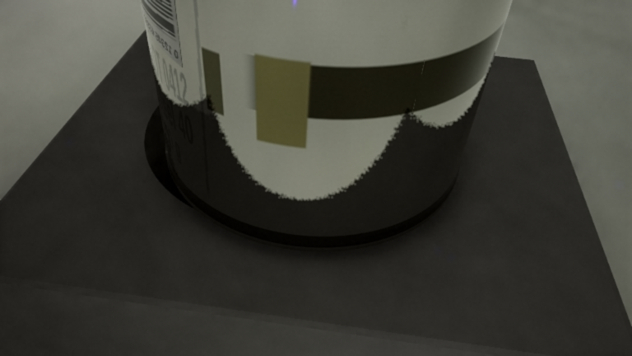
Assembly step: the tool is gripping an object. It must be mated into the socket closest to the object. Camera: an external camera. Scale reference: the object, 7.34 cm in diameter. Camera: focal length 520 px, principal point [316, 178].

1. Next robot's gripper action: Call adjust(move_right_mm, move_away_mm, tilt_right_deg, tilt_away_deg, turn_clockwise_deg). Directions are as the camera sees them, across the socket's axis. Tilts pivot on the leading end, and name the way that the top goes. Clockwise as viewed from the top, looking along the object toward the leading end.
adjust(-6.9, 6.9, -1, 1, 0)
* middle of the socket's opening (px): [288, 127]
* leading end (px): [314, 140]
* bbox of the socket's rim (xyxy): [144, 58, 426, 229]
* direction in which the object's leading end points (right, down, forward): [-0.06, 0.74, 0.67]
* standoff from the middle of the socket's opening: 1.5 mm
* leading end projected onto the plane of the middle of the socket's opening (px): [313, 144]
